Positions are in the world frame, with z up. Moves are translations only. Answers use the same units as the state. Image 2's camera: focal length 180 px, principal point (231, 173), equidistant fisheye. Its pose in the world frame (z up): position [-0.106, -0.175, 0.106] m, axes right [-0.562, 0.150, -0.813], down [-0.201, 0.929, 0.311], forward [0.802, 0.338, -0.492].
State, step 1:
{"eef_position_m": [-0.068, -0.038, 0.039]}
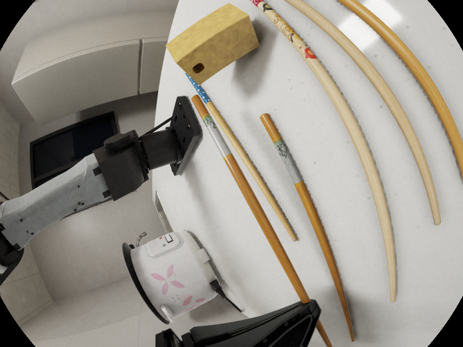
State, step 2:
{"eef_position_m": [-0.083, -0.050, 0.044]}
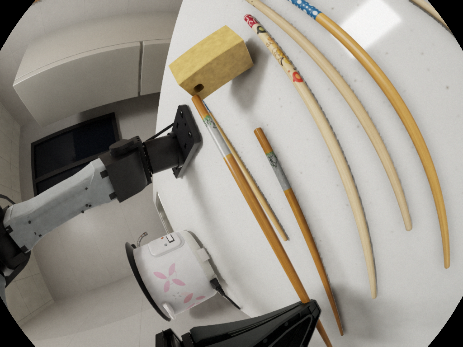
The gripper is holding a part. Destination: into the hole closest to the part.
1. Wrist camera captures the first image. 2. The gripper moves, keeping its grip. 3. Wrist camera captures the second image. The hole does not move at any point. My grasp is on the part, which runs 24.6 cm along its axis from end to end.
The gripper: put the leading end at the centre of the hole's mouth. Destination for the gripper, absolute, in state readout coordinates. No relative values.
[-0.087, -0.056, 0.042]
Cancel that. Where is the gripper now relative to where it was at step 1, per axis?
[-0.015, -0.012, 0.005]
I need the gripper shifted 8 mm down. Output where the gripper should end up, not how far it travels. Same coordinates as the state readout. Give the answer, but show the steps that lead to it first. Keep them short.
Now at [-0.083, -0.050, 0.044]
Move by [0.000, 0.000, -0.008]
x: -0.083 + 0.000 = -0.083
y: -0.050 + 0.000 = -0.050
z: 0.044 - 0.008 = 0.036
Answer: [-0.083, -0.050, 0.036]
